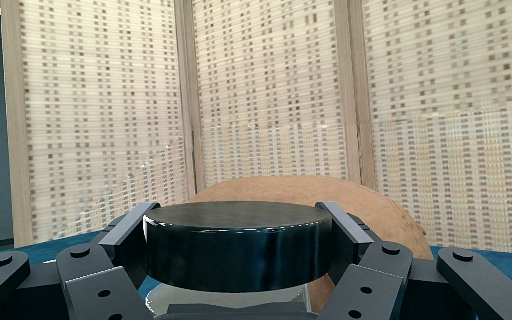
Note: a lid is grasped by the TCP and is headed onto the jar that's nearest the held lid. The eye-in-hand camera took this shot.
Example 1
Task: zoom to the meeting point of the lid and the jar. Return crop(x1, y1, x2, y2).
crop(60, 10, 370, 320)
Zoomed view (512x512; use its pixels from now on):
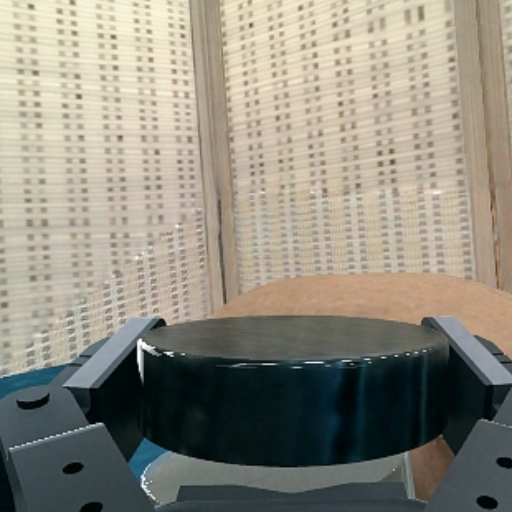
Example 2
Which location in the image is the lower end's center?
(294, 413)
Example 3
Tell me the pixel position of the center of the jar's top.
(276, 453)
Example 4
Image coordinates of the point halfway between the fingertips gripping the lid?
(294, 351)
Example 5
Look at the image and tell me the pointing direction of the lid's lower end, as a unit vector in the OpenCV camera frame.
[0.00, 1.00, 0.01]
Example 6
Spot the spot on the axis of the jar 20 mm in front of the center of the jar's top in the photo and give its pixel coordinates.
(268, 362)
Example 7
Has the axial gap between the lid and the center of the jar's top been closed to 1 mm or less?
no
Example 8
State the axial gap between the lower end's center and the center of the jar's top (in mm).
9
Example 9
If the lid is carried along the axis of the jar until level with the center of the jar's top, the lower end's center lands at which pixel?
(298, 455)
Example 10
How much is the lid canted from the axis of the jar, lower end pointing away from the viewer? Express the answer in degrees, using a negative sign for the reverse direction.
1
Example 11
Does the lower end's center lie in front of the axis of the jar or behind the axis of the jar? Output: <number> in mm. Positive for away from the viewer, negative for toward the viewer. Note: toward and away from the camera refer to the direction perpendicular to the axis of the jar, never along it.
-3
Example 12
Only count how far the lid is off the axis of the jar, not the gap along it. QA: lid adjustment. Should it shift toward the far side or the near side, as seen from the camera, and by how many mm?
Far side, 3 mm
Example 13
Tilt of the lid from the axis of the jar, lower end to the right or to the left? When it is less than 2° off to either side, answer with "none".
left
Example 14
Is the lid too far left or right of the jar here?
right
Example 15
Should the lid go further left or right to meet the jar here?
left
